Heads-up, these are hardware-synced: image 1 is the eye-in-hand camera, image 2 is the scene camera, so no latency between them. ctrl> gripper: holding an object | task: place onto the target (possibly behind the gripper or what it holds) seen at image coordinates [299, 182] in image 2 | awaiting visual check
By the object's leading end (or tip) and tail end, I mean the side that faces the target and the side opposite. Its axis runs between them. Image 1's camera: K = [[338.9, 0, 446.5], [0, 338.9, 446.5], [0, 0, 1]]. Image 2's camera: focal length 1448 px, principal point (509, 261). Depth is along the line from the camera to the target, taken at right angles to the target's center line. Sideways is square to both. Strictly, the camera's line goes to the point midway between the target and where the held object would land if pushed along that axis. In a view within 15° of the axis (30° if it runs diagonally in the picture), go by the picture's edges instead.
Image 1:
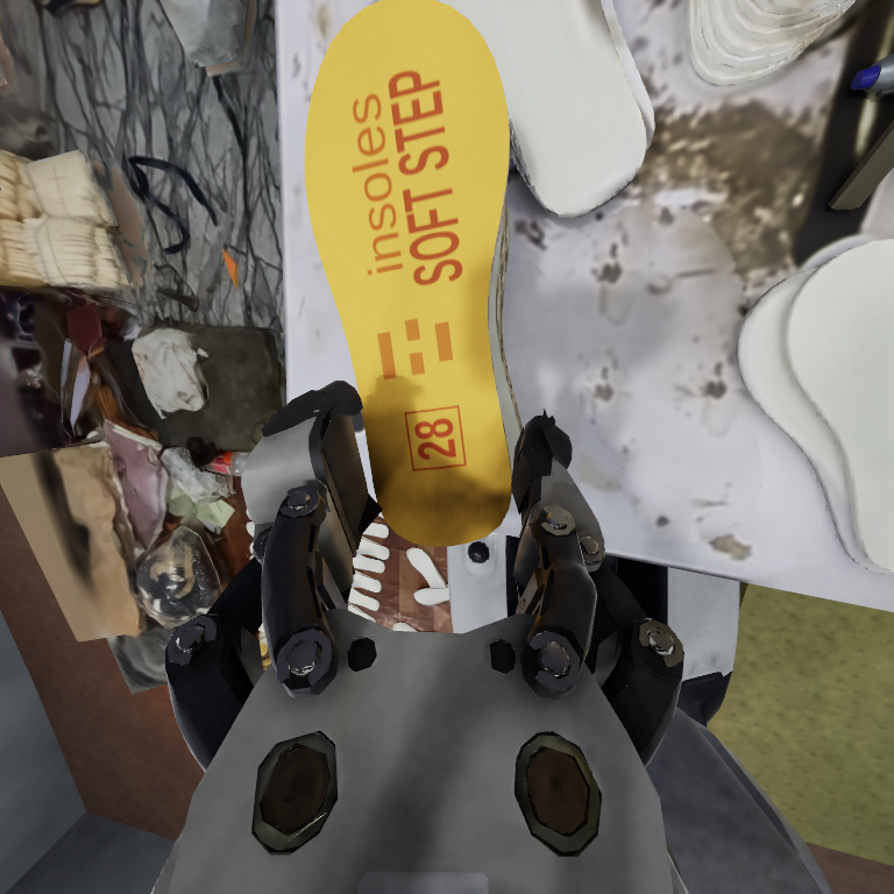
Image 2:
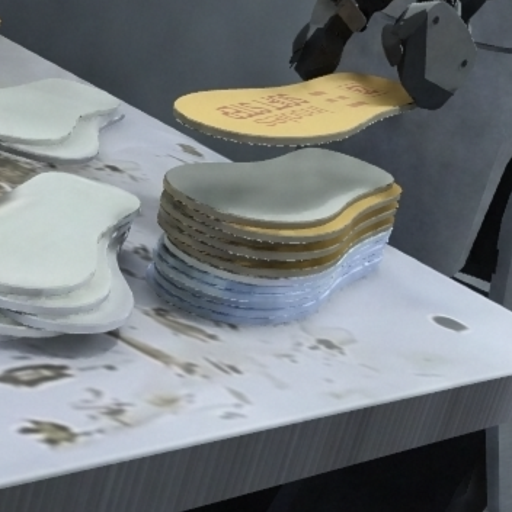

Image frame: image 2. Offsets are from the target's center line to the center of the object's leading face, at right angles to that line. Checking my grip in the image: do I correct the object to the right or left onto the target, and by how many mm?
Right, 1.0 mm
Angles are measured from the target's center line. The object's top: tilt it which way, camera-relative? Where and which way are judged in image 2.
Away from the camera.
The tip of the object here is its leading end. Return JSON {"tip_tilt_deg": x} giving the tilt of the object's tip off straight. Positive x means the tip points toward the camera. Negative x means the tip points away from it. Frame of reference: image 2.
{"tip_tilt_deg": -2}
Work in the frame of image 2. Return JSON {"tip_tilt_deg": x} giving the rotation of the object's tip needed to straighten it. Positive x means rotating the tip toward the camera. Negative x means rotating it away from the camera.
{"tip_tilt_deg": 2}
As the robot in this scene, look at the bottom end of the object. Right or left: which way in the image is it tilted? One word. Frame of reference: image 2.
right
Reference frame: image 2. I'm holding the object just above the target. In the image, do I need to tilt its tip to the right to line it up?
No
